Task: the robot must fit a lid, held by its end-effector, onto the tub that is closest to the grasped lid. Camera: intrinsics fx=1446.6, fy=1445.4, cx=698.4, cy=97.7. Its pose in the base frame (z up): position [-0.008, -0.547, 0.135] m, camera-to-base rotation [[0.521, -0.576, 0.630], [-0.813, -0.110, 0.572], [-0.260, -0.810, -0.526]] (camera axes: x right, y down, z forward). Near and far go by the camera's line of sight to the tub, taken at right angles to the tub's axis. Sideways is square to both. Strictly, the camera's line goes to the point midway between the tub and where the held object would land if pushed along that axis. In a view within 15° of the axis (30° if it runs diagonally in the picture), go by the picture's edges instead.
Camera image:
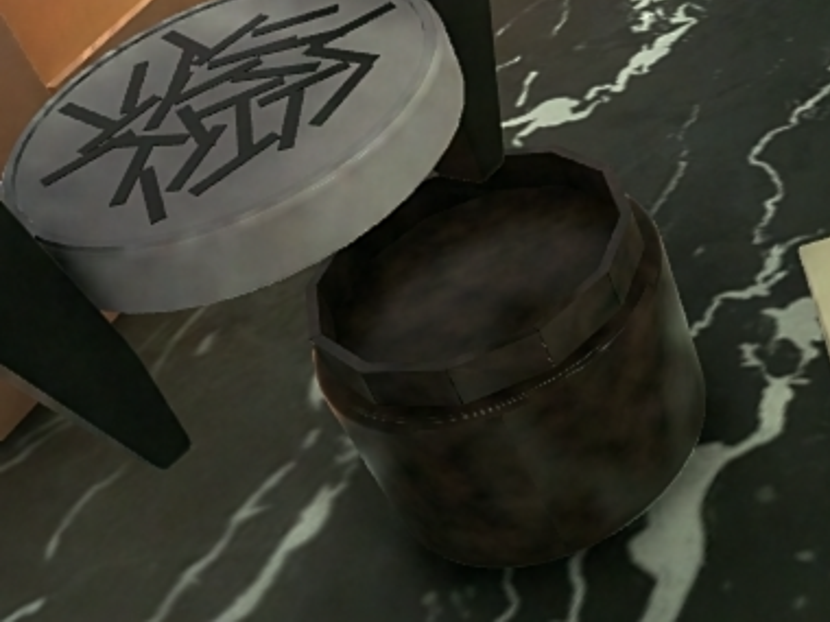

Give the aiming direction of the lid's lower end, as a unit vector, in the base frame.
[0.02, 0.05, -1.00]
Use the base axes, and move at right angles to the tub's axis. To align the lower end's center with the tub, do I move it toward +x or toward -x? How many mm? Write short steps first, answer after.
Move to the right ≈ 16.7 mm, along [0.85, -0.53, 0.00]
Move further from the camera ≈ 4.9 mm, along [0.53, 0.85, 0.00]
x: 16.7 × 0.85 + 4.9 × 0.53 = 16.8 mm
Final answer: 16.8 mm +x
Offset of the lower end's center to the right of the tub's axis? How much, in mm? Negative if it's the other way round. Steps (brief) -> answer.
Lower end at (252, 156), tub at (466, 249)
Gap along the axis ≈ 26.5 mm
Pushed straight on, it lands at (348, 334)
Its miss has a component of 143.4 px to the left
Scale that way ≈ 8.57 px/mm
Offset = 143.4 / 8.57 = 16.7 mm
Final answer: -16.7
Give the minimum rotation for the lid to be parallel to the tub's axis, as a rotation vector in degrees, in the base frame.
[-3, 1, 0]
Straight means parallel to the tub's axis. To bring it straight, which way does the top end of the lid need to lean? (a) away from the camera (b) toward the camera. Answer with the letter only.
a
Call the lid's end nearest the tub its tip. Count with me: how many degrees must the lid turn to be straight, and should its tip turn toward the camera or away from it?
3 degrees, toward the camera.
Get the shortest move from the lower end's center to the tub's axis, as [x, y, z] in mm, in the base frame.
[16.8, -4.7, 0.0]
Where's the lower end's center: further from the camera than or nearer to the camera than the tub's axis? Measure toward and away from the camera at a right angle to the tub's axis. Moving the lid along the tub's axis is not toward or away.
Nearer
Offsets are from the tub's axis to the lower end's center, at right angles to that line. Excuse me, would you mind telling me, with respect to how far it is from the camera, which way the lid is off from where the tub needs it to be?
Too near the camera
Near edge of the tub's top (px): (520, 341)
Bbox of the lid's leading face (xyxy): [34, 28, 466, 317]
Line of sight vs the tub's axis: 56°
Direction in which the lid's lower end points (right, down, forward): [0.23, 0.79, 0.56]
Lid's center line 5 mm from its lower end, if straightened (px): (233, 119)
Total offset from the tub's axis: 17.4 mm
